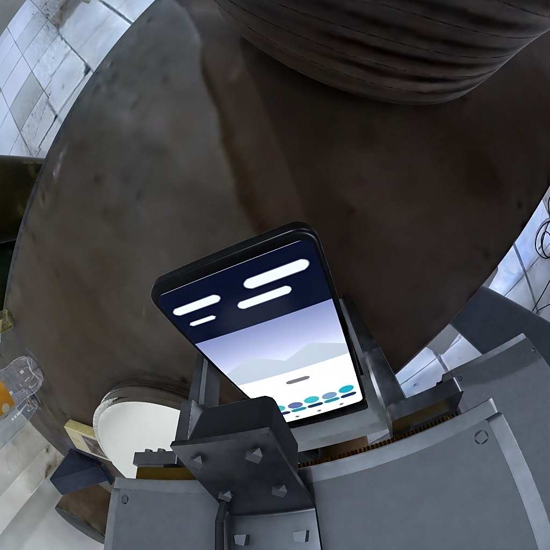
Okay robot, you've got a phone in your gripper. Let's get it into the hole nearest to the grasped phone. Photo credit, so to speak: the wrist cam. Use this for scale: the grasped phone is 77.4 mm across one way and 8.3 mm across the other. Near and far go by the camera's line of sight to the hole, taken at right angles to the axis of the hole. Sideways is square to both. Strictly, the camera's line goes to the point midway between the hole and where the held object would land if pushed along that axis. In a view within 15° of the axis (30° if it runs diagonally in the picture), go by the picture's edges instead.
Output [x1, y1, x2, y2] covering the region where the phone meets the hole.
[150, 190, 440, 480]
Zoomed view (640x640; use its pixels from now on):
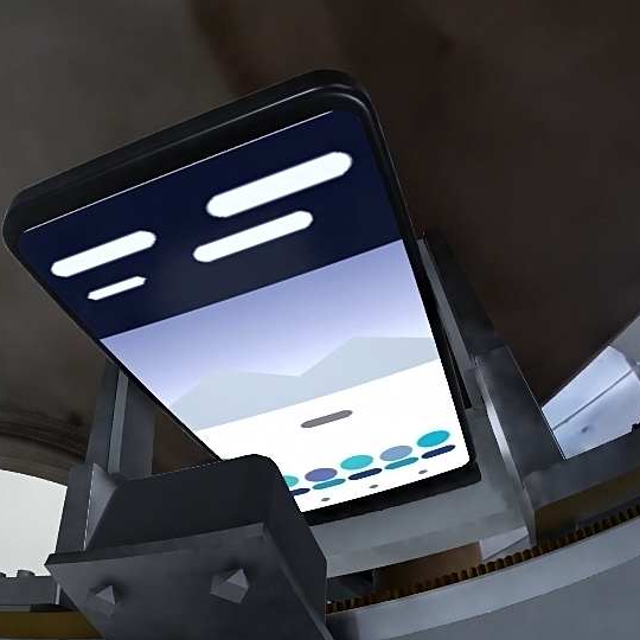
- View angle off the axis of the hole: 26 degrees
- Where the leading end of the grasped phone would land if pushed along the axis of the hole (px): x=380, y=490
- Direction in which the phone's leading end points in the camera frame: [0.36, 0.72, 0.60]
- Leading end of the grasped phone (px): x=378, y=487

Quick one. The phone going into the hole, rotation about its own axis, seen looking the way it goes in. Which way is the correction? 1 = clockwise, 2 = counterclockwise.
1

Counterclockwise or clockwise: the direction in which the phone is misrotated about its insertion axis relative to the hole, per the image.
counterclockwise

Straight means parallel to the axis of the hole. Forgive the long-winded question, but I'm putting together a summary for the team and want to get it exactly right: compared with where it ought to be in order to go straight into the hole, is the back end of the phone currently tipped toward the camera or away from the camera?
Toward
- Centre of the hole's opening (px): x=379, y=499

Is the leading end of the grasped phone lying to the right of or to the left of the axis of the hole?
Right
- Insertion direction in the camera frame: [0.36, 0.75, 0.55]

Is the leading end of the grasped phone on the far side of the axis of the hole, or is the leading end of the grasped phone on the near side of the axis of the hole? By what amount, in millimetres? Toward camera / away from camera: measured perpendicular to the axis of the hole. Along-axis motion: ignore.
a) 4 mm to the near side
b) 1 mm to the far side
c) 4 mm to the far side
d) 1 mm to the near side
c
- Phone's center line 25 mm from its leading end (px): x=362, y=464
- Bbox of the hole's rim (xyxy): [283, 464, 480, 529]
